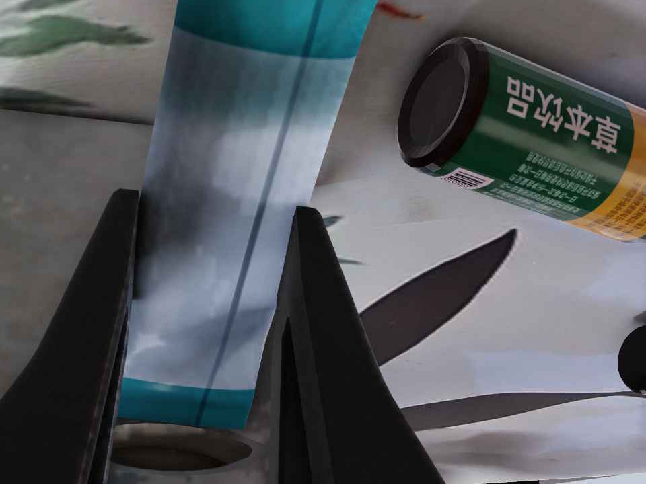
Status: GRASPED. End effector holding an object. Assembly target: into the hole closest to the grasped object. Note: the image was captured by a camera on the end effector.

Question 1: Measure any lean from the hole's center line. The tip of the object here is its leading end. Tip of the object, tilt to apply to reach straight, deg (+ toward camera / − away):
-21°
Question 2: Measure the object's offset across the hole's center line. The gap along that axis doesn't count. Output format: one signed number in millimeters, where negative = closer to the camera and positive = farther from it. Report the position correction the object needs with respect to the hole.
-4.1
